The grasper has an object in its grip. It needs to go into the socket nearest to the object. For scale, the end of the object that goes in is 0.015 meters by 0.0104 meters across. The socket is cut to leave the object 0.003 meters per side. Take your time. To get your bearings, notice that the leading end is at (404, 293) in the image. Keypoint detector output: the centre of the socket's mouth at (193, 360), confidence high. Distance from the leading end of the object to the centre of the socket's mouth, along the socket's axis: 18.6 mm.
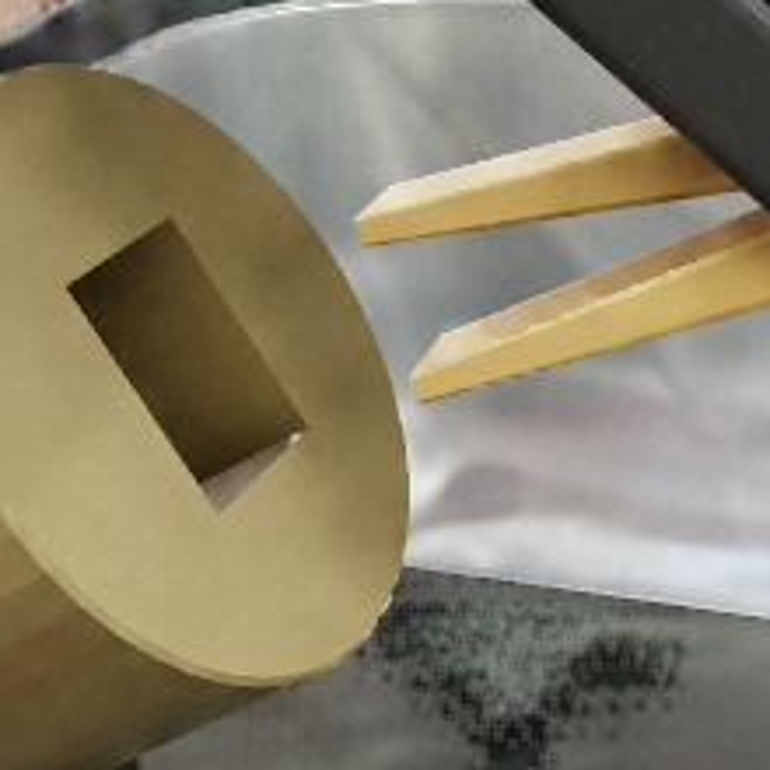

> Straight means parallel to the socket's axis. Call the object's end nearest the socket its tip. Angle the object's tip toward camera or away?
away
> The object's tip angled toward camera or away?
toward
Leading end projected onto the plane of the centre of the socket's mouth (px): (229, 388)
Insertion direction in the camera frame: [-0.80, 0.41, 0.43]
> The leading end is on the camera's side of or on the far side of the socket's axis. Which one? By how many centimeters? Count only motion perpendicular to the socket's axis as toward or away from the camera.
Far side, 0.24 cm
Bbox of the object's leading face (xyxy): [353, 186, 450, 404]
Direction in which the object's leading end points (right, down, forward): [-0.94, 0.24, 0.23]
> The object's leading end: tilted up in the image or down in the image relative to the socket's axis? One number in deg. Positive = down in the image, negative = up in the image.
-13
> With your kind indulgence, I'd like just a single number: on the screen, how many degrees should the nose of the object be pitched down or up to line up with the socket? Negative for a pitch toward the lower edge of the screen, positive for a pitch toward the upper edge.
-13°
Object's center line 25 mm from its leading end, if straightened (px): (669, 148)
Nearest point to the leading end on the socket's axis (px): (368, 263)
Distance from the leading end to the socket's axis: 0.41 cm
